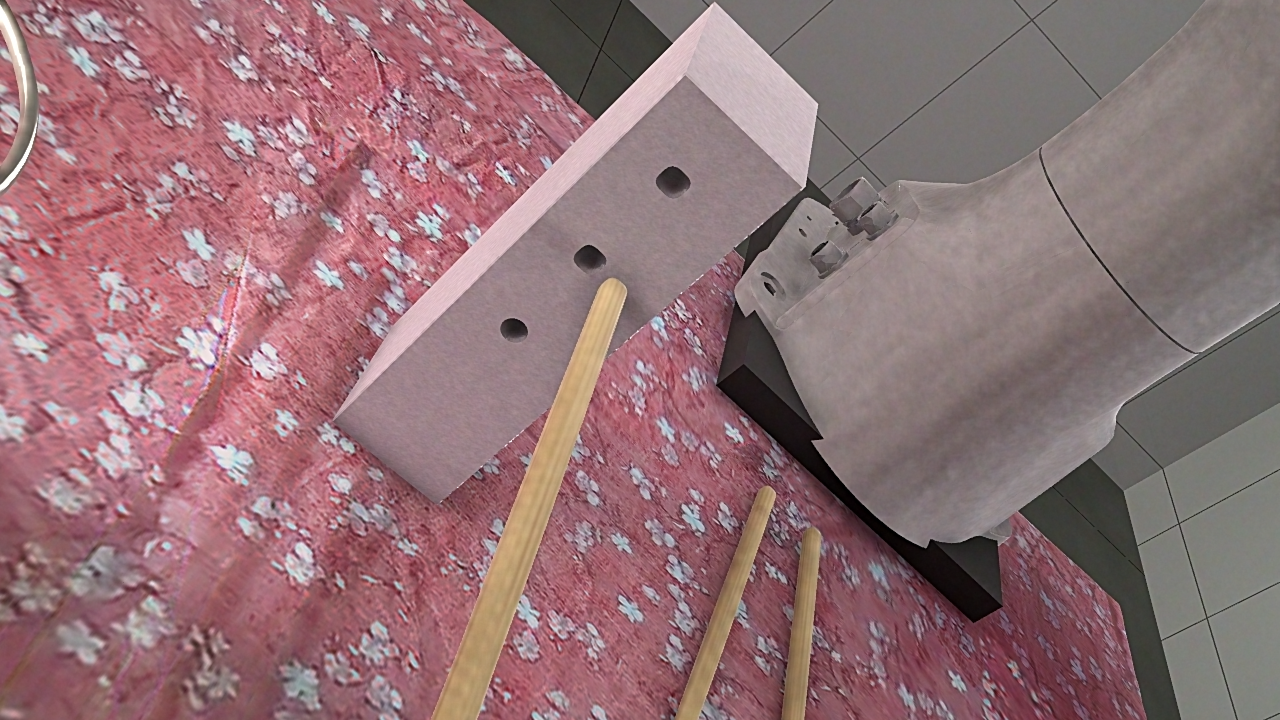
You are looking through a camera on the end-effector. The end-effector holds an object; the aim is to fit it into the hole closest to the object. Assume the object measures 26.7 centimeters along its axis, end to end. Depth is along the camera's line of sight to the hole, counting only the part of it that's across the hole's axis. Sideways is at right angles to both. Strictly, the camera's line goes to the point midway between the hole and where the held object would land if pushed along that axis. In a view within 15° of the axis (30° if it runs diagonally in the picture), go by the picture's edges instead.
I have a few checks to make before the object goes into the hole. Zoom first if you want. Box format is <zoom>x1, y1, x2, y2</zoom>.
<zoom>540, 220, 680, 360</zoom>
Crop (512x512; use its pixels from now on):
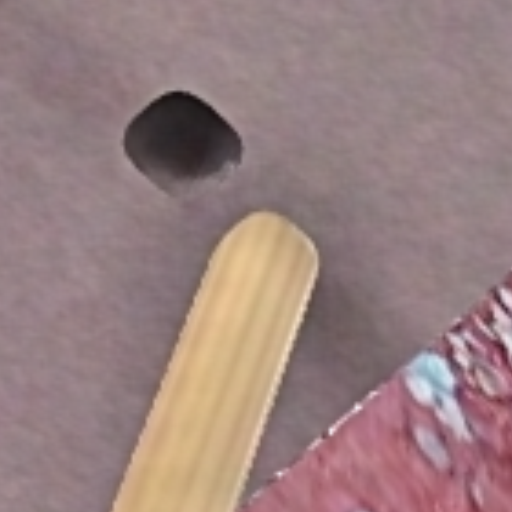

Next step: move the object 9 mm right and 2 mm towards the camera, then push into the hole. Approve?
Not yet. That move goes the wrong way. Shift the object 9 mm left and 2 mm towards the camera. Then push it straight in.
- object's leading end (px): (272, 244)
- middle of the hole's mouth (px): (182, 146)
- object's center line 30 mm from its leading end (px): (193, 458)
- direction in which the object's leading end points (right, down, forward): [0.16, -0.52, 0.84]
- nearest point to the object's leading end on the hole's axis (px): (171, 172)
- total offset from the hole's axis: 9 mm
